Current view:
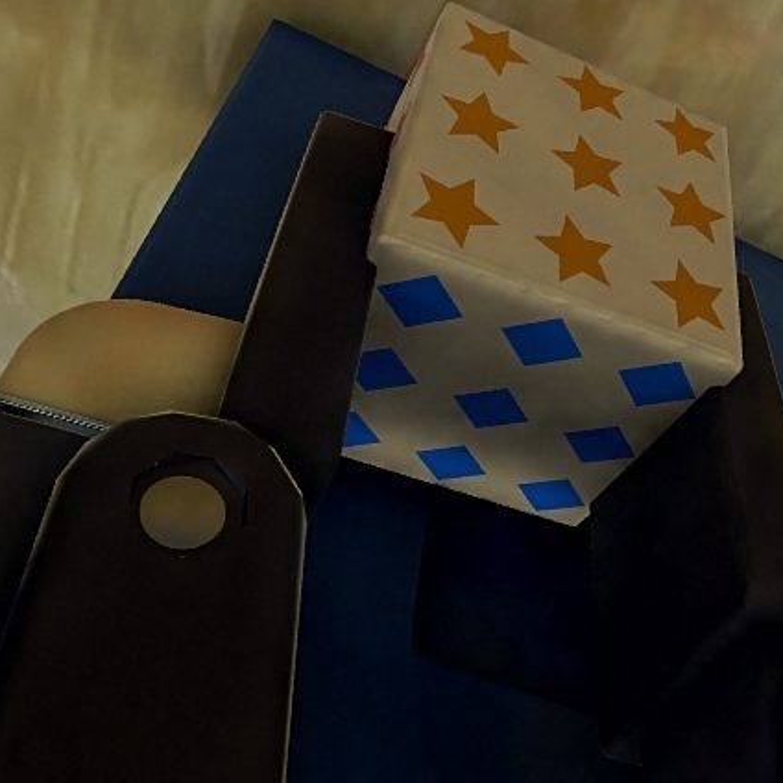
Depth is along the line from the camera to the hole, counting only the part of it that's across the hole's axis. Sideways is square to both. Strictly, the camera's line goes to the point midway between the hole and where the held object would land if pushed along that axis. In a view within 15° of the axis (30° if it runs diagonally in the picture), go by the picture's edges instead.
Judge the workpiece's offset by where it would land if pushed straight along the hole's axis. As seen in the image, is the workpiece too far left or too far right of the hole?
Too far left
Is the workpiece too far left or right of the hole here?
left
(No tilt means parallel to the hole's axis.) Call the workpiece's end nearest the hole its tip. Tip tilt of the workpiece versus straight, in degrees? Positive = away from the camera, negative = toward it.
+9°
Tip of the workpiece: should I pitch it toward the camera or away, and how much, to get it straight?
Toward, 9°
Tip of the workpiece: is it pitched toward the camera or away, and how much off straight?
Away, 9°
